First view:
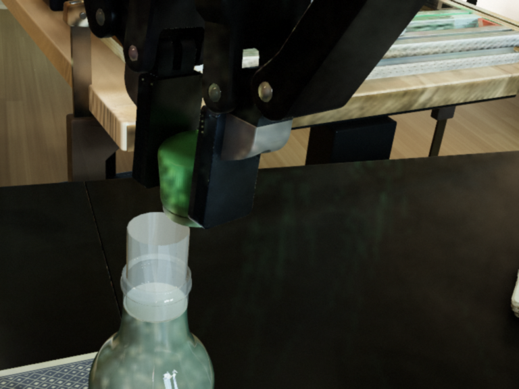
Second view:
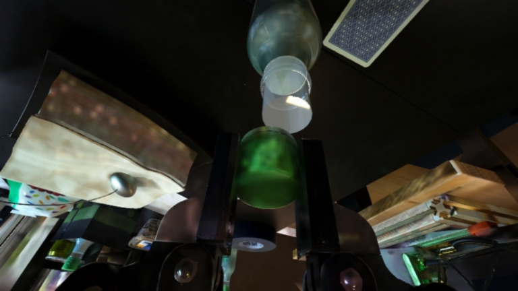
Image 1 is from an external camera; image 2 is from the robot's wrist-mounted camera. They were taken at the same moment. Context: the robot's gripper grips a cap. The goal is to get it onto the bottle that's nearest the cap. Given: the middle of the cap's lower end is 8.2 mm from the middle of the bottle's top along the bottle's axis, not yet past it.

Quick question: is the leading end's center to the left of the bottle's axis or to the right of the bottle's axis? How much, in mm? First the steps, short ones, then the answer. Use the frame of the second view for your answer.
Leading end at (268, 148), bottle at (286, 116)
Gap along the axis ≈ 8.2 mm
Pushed straight on, it lands at (268, 135)
Its miss has a component of 18.2 px to the left
Scale that way ≈ 2.27 px/mm
Offset = 18.2 / 2.27 = 8.0 mm
Answer: 8.0 mm left
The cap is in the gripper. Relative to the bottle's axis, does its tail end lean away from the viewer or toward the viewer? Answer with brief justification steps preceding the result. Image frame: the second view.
If it were straight, the cap would be seen about 50° from end-on
It's seen about 42° from end-on
Its tail end leans 50 - 42 = 8° toward the viewer, so its leading end points away from the viewer
Answer: Toward
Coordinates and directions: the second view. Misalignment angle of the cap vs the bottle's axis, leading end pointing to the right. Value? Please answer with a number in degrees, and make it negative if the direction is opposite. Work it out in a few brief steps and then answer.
Leading end at (268, 148)
20 mm back along its center line: (267, 185)
If it were straight, that would be at (267, 189)
The difference has a component of 0.8 px to the right
At about 2.7 px/mm, that's 0.8 / 2.7 = 0.3 mm
Its tail end leans asin(0.3 / 20) = 1° that way, so its leading end points to the left
Answer: -1
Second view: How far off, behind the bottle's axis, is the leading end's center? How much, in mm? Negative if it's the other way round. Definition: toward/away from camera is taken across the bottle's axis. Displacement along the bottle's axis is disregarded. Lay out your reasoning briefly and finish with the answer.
The second view: leading end at (268, 148), bottle at (286, 116)
The first view: leading end at (200, 205), bottle at (158, 227)
Let g be the gap along the axis, d the offset away from the second view's camera, and s the offset to the right in the second view
s ≈ -8.0 mm
In the second view it looks 13.4 mm out along the axis: 0.65 g + 0.75 d + 0.05 s = 13.4
In the first view it looks 13.6 mm across the axis (right is positive): 0.71 d - 0.7 s = 13.6
Solving: g = 8.2 mm, d = 11.3 mm
Answer: +11.3
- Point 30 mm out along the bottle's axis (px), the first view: (161, 147)
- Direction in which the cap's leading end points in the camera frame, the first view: [-0.01, 0.82, 0.57]
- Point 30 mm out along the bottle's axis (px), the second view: (290, 177)
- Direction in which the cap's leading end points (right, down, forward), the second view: [0.05, -0.66, 0.75]
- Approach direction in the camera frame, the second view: [0.06, -0.75, 0.66]
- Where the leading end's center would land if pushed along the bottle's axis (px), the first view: (198, 225)
